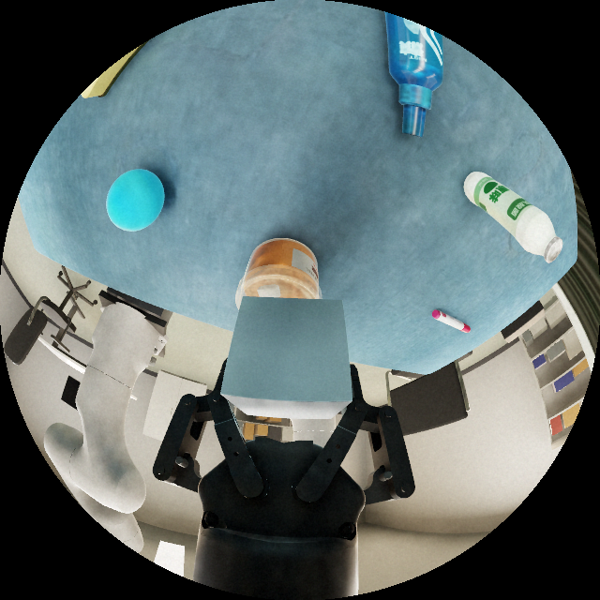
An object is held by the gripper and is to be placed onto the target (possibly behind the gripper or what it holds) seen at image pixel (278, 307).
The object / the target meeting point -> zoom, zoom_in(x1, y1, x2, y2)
zoom_in(190, 220, 430, 460)
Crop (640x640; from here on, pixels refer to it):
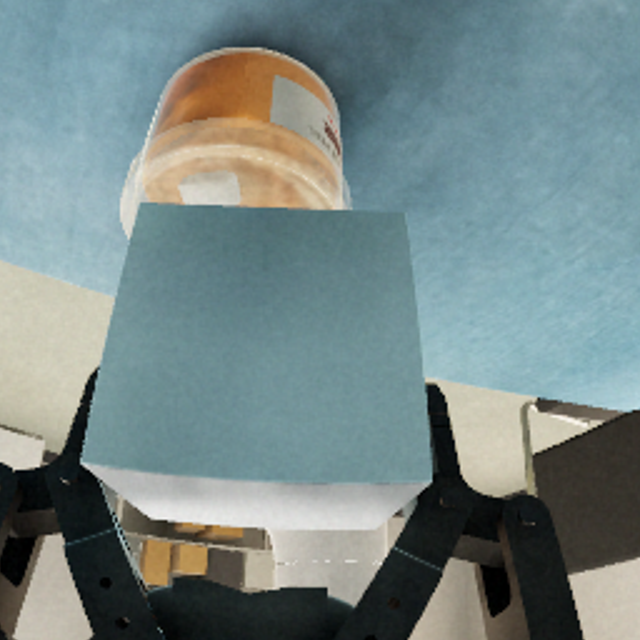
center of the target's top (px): (233, 231)
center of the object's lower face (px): (271, 280)
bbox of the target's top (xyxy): [120, 145, 351, 294]
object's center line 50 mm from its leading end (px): (262, 439)
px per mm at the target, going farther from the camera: 1.7
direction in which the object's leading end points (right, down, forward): [0.03, -0.76, 0.65]
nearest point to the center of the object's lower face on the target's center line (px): (224, 305)
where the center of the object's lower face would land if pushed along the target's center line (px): (276, 204)

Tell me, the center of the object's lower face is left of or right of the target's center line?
right

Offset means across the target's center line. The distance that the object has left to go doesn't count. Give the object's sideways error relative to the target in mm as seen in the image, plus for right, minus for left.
+14.1 mm

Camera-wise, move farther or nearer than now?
Farther

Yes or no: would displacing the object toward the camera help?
No

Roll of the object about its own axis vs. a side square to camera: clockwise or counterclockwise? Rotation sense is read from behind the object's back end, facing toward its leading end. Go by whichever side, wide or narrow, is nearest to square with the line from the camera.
counterclockwise

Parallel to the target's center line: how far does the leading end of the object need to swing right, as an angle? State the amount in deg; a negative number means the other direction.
0.1
